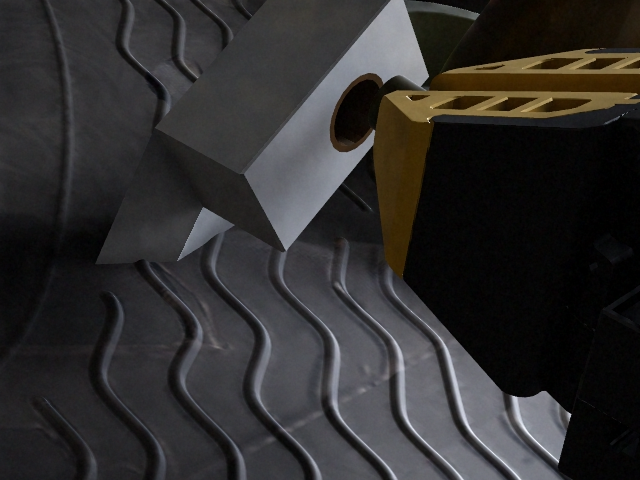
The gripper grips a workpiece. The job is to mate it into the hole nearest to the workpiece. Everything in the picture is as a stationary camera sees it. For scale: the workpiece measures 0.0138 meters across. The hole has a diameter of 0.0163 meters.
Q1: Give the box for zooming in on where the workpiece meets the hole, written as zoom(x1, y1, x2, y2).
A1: zoom(270, 0, 460, 190)
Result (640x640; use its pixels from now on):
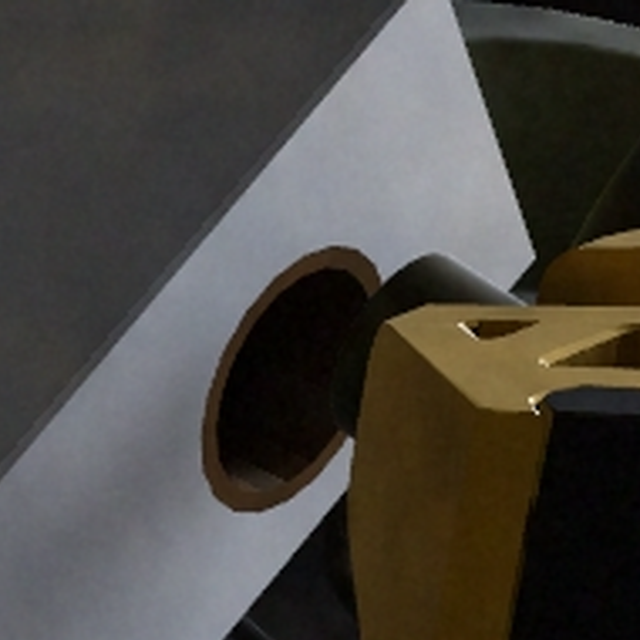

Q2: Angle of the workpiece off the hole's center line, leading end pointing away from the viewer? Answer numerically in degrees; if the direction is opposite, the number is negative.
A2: -3

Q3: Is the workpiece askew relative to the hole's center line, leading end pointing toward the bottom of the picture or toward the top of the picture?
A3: Up

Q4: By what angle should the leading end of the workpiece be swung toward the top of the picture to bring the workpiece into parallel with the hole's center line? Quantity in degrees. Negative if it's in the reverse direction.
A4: -4
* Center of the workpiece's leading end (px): x=394, y=343
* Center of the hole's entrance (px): x=295, y=380
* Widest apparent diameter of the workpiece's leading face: 206 px
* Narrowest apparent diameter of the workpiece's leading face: 95 px
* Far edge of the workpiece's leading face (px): x=436, y=364
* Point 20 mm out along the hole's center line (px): x=527, y=495
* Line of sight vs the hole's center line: 58°
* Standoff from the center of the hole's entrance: 5.4 mm
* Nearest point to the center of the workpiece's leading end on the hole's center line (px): x=356, y=411
